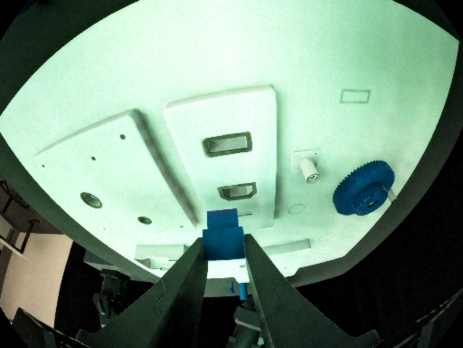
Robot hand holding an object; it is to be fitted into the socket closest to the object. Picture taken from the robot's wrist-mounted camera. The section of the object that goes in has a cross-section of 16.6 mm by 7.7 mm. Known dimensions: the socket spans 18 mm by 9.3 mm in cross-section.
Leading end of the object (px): [222, 211]
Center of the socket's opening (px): [237, 192]
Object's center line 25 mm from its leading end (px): [225, 256]
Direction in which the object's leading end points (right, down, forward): [-0.07, -0.87, 0.48]
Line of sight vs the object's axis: 73°
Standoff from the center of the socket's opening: 16.1 mm
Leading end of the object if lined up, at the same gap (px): [239, 214]
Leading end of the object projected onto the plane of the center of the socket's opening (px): [222, 189]
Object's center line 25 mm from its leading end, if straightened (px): [223, 254]
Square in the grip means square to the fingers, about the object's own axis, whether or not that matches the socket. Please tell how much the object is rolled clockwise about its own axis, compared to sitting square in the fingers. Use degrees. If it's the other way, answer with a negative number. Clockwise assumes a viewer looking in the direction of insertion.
-2
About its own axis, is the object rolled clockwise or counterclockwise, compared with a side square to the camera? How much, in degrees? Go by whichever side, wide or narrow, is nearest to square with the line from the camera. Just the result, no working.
Counterclockwise, 9°
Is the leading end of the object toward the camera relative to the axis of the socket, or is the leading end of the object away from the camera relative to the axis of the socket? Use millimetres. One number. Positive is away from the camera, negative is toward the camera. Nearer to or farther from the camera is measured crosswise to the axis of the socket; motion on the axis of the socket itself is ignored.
-3.6
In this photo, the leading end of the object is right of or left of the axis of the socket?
Left
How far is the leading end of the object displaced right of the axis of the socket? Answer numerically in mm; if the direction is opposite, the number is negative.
-9.3
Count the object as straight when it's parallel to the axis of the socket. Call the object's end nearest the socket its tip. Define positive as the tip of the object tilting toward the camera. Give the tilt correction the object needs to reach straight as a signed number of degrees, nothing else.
-16
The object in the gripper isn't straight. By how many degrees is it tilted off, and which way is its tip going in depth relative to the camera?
16°, tip toward the camera
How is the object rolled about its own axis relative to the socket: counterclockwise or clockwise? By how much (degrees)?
Counterclockwise, 1°
